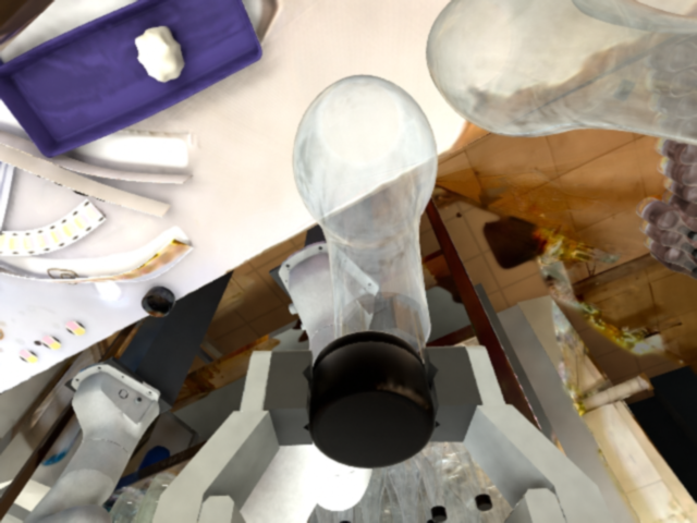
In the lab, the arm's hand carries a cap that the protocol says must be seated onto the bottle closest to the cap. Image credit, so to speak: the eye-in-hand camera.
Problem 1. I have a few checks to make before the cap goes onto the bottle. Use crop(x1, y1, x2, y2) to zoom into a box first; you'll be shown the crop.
crop(240, 270, 450, 480)
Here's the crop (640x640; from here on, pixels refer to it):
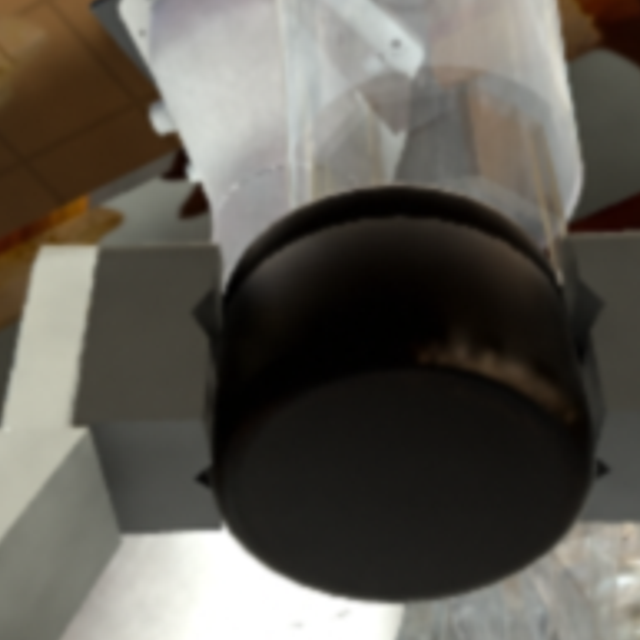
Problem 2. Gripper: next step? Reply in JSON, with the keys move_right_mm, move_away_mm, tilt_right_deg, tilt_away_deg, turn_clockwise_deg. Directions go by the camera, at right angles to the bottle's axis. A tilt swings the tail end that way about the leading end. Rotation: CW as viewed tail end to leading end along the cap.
{"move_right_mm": 5.0, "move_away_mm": 0.1, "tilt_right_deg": -1, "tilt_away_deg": 3, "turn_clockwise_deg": 0}
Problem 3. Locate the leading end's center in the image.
(391, 319)
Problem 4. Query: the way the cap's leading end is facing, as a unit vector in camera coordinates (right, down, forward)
[-0.01, -0.47, 0.88]
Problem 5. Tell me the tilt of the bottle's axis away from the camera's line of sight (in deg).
46°
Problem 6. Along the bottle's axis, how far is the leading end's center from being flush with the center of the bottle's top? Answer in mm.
5 mm
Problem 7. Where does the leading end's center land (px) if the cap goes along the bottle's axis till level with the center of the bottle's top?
(389, 280)
